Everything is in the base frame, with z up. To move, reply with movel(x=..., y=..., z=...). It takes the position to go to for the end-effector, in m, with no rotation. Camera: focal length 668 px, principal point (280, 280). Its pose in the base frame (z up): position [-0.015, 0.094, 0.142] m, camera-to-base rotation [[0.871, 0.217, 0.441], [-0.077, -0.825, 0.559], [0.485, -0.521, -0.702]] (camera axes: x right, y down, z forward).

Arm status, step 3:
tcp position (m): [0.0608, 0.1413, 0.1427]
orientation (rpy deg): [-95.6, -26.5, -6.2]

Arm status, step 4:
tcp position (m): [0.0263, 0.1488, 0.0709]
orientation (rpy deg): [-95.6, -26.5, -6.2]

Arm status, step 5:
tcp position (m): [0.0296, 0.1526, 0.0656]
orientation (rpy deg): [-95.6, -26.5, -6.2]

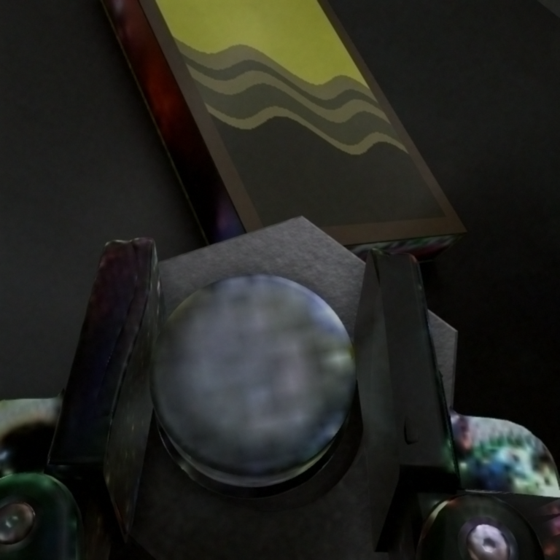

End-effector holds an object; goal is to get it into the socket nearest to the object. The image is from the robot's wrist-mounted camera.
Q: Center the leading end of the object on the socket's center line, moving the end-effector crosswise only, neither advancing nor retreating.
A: movel(x=0.0322, y=0.1524, z=0.0669)

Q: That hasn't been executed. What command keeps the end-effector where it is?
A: movel(x=0.0296, y=0.1526, z=0.0656)
